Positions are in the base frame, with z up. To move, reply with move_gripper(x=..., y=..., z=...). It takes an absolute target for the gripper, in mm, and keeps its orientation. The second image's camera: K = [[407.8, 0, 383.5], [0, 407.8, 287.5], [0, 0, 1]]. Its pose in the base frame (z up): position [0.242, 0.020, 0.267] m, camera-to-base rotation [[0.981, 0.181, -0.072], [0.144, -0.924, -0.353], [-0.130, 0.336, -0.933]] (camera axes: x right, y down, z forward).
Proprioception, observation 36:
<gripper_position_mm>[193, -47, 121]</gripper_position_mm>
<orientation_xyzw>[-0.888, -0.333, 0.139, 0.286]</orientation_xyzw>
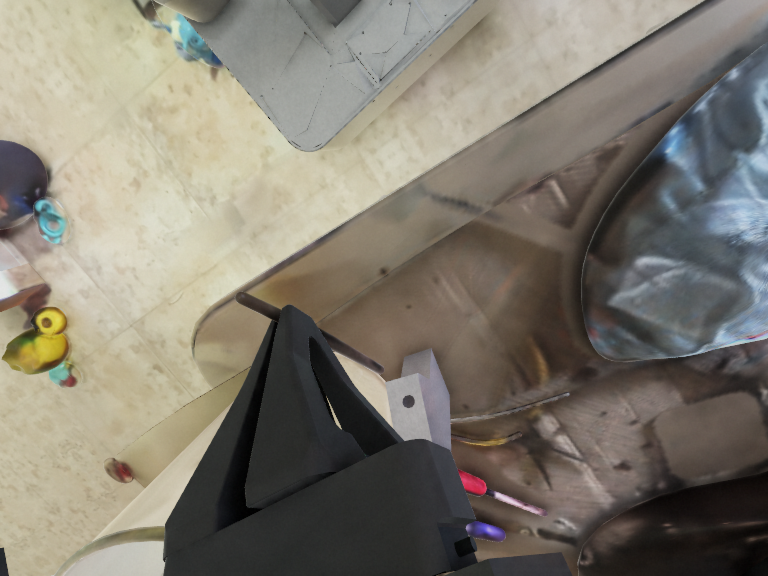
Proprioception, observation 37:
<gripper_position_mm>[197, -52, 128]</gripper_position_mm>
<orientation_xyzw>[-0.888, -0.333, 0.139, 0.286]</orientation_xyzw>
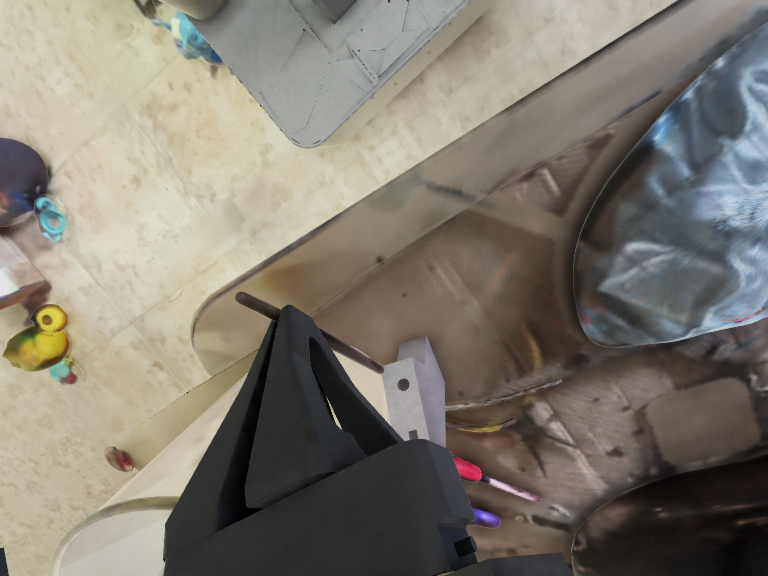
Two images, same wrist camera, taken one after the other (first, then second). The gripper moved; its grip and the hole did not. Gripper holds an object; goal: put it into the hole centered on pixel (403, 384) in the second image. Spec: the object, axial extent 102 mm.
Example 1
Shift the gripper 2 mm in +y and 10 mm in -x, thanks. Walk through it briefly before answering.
Now at [197, -52, 128]
Move by [-10, 2, 0]
x: 197 - 10 = 187
y: -52 + 2 = -50
z: 128 + 0 = 128
Answer: move_gripper(x=187, y=-50, z=128)
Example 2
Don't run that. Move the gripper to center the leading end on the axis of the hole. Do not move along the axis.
move_gripper(x=203, y=-53, z=132)
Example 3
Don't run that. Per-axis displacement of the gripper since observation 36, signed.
[4, -5, 7]
